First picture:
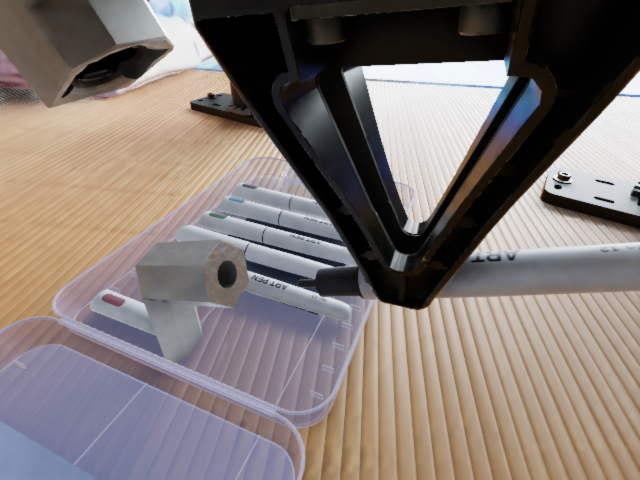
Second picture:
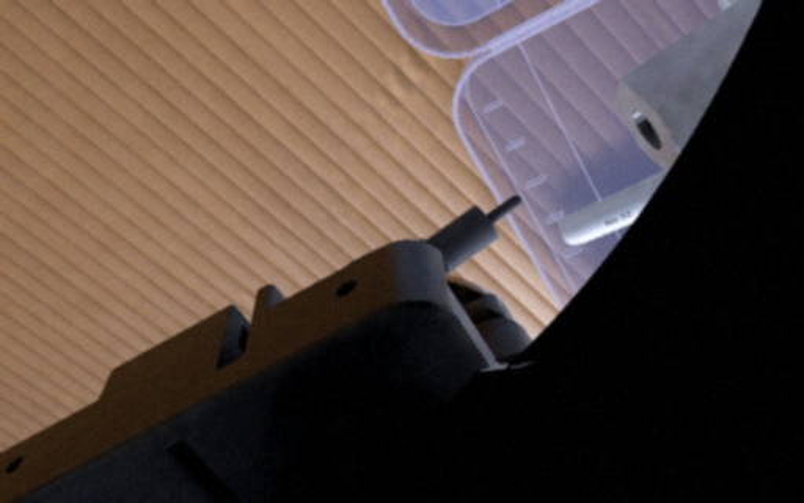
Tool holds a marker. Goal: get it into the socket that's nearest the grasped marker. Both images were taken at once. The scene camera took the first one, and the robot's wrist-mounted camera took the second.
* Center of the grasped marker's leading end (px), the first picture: (298, 283)
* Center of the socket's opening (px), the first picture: (227, 274)
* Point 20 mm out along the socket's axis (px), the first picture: (270, 274)
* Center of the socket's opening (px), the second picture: (647, 130)
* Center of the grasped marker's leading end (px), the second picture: (520, 197)
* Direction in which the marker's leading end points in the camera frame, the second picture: [0.81, -0.58, 0.06]
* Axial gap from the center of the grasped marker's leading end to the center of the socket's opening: 31.8 mm
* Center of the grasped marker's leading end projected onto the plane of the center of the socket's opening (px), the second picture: (639, 119)
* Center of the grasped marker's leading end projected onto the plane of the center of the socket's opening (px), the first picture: (225, 281)

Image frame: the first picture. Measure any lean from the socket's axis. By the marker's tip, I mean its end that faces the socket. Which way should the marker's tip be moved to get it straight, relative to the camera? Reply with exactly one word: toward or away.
toward

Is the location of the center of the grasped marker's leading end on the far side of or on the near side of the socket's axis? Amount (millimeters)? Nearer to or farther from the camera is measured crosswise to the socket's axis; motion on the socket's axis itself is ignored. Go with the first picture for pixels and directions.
1.0 mm to the near side

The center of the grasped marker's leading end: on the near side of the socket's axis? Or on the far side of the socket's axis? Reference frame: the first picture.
Near side
